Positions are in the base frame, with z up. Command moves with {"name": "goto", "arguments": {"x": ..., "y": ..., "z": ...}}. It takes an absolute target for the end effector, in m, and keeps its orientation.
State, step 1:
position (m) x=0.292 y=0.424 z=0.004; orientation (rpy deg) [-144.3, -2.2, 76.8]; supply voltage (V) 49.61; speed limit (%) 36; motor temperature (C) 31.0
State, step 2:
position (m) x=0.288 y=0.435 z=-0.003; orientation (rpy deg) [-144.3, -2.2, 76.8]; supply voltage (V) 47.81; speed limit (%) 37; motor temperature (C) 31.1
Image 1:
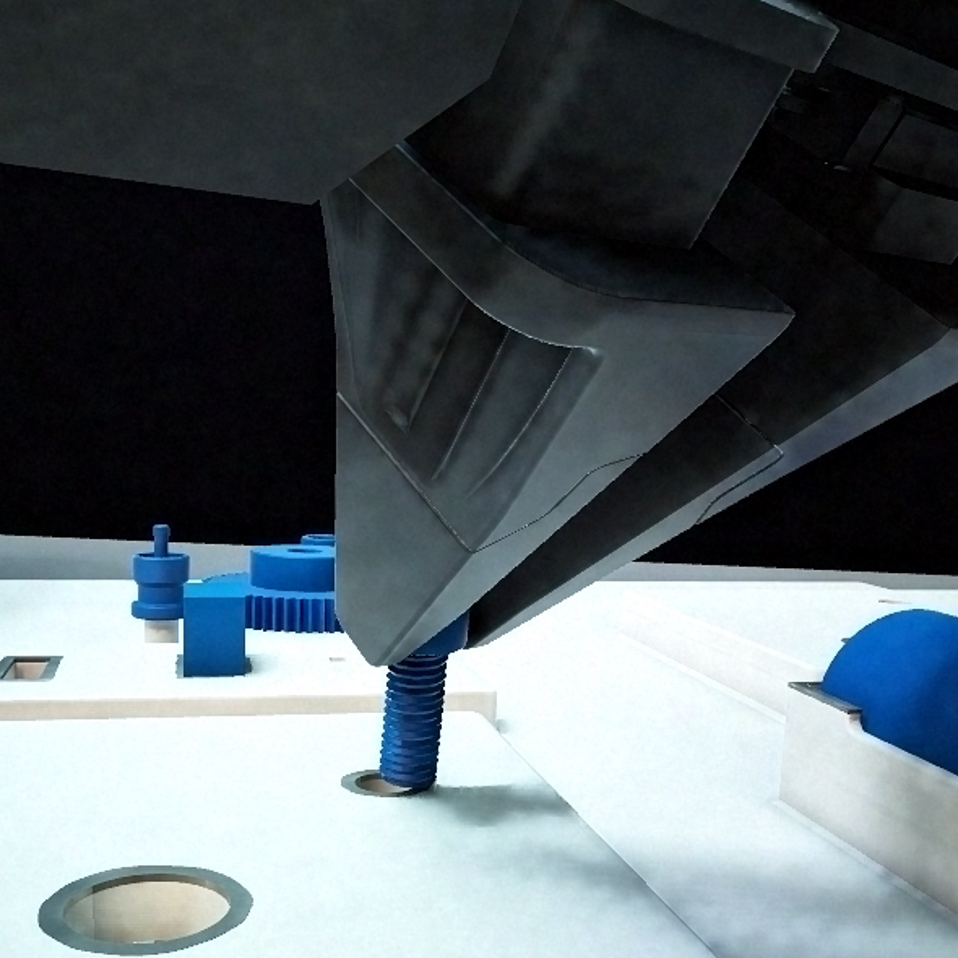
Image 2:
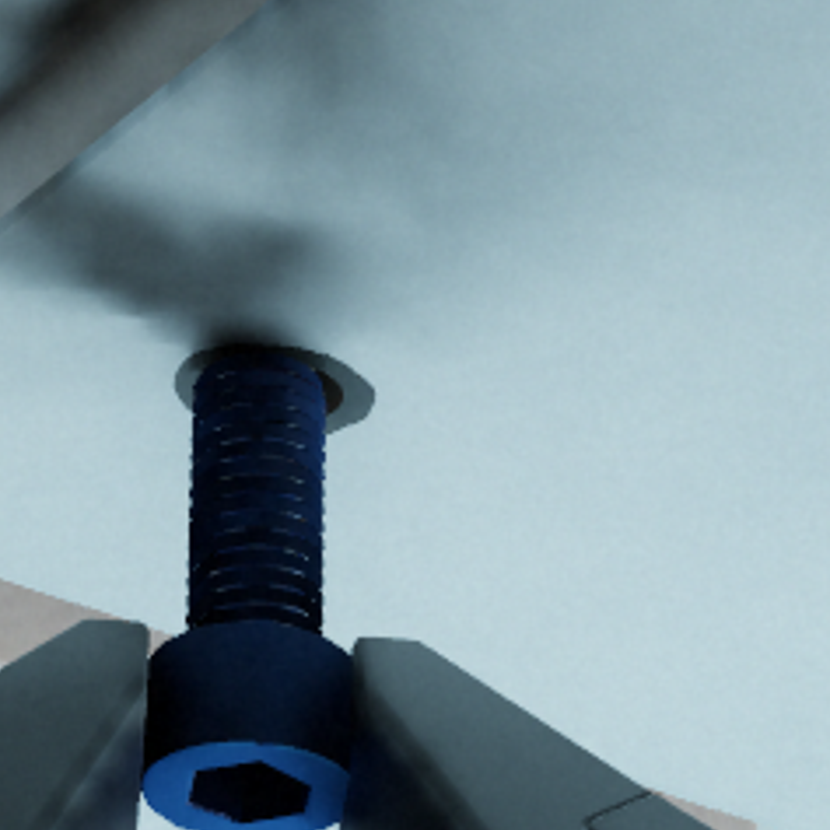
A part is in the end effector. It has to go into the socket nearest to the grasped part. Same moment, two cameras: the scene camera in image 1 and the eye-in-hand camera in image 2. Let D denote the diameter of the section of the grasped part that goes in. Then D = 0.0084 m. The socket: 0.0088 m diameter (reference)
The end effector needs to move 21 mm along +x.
{"name": "goto", "arguments": {"x": 0.309, "y": 0.435, "z": -0.003}}
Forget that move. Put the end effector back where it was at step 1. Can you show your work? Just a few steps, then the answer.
Now at x=0.288 y=0.435 z=-0.003
Move by x=0.004 y=-0.011 z=0.007
x: 0.288 + 0.004 = 0.292
y: 0.435 - 0.011 = 0.424
z: -0.003 + 0.007 = 0.004
Answer: {"name": "goto", "arguments": {"x": 0.292, "y": 0.424, "z": 0.004}}
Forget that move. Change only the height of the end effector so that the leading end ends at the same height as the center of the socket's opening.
{"name": "goto", "arguments": {"x": 0.288, "y": 0.435, "z": -0.005}}
